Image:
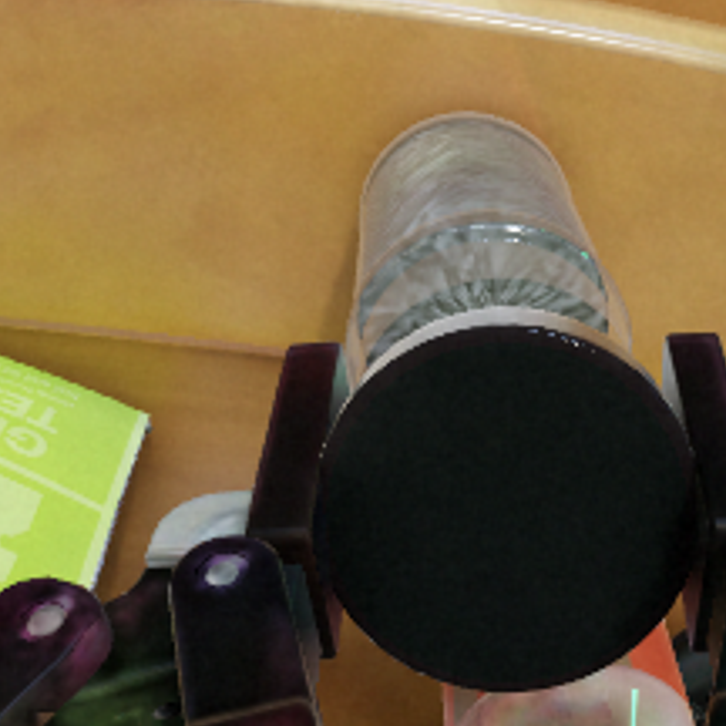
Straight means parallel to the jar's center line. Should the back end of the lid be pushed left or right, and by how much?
Right, 3°
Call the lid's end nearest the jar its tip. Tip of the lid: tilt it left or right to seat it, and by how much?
Left by 3°
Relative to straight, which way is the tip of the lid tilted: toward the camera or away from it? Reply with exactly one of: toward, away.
away
